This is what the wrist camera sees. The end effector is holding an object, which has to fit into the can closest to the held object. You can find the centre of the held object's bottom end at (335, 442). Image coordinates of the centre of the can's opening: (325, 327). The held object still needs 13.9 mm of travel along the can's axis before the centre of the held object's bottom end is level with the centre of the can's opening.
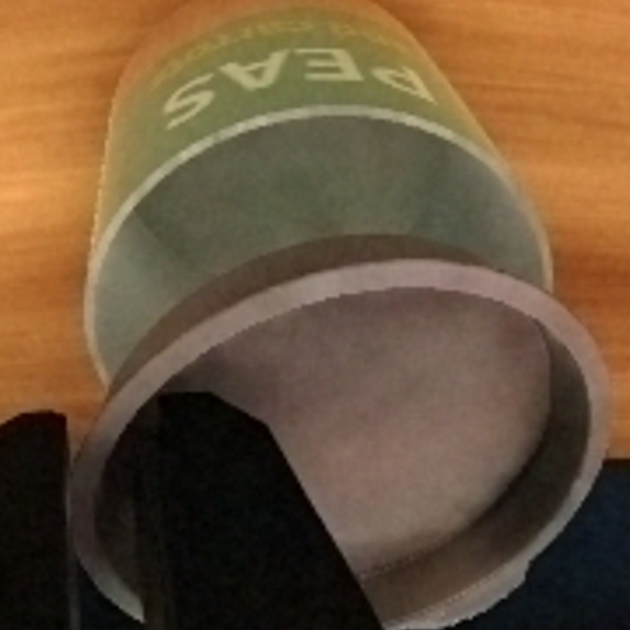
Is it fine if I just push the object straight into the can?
Not yet. Tilt the object's back end 7° left, pivoting on its leading end. Shift the object 1.5 mm right and 6.6 mm closer to the camera. Then slide it straight in.
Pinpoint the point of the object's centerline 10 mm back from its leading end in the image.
(355, 503)
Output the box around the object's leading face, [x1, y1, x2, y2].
[95, 232, 550, 580]
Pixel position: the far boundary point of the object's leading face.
(356, 570)
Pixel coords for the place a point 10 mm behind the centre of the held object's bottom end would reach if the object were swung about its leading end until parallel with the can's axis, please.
(345, 506)
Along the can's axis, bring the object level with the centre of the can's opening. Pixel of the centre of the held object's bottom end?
(321, 365)
